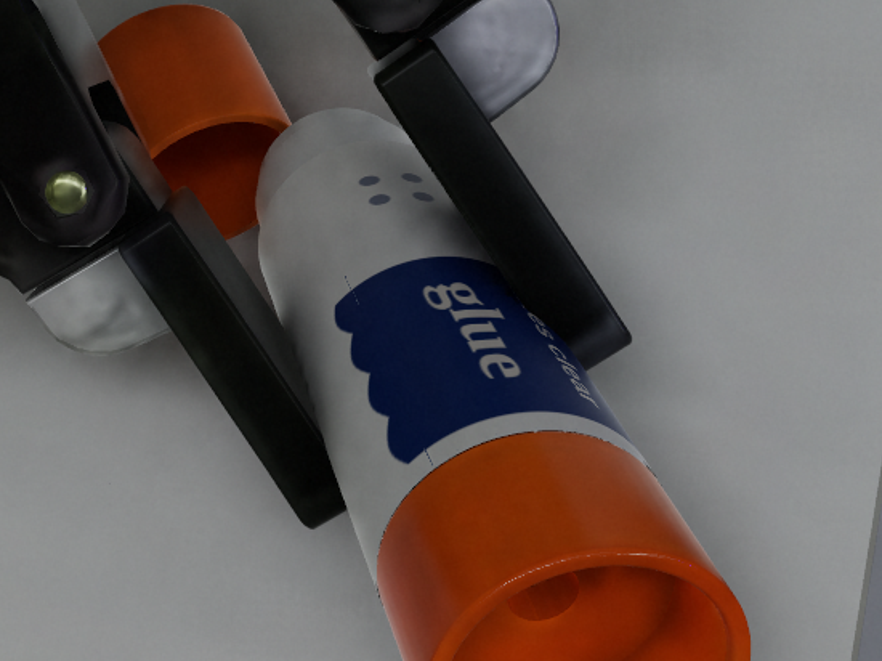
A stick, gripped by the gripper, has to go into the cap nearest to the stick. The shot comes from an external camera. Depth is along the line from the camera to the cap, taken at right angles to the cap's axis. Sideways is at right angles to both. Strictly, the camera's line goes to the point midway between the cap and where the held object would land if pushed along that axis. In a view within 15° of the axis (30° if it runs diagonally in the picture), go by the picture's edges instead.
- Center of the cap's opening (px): [212, 185]
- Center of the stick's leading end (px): [334, 179]
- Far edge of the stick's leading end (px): [362, 239]
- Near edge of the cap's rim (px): [185, 136]
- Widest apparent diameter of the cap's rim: 175 px
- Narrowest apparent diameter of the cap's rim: 107 px
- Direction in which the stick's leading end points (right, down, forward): [-0.06, -0.45, 0.89]
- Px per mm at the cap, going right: 7.2
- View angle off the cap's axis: 52°
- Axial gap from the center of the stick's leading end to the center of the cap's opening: 6.9 mm
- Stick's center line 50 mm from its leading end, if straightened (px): [499, 485]
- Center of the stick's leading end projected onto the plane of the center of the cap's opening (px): [315, 144]
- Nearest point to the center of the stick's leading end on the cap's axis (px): [229, 221]

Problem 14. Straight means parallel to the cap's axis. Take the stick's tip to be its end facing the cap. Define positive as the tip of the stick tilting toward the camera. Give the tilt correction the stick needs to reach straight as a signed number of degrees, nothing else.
25

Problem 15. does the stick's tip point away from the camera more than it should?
yes

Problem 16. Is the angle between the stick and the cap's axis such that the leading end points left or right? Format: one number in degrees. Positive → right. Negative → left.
2
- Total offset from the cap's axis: 15.5 mm
